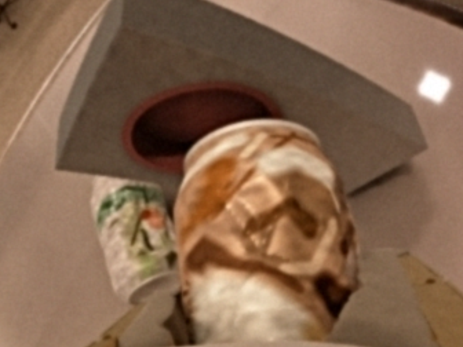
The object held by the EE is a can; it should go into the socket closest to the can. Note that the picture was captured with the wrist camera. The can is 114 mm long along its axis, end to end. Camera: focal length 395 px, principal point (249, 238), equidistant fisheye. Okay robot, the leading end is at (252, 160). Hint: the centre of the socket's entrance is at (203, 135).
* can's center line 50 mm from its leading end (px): (274, 283)
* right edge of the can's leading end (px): (320, 151)
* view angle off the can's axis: 59.4°
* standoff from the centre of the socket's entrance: 23.4 mm
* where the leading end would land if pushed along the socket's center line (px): (244, 113)
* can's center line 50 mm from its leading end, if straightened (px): (275, 283)

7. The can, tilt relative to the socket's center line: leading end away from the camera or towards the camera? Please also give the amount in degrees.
away, 1.4°

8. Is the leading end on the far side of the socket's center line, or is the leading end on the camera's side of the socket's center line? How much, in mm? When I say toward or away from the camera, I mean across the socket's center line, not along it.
camera's side, 11.7 mm

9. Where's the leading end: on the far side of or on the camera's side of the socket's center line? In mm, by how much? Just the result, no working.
camera's side, 11.7 mm
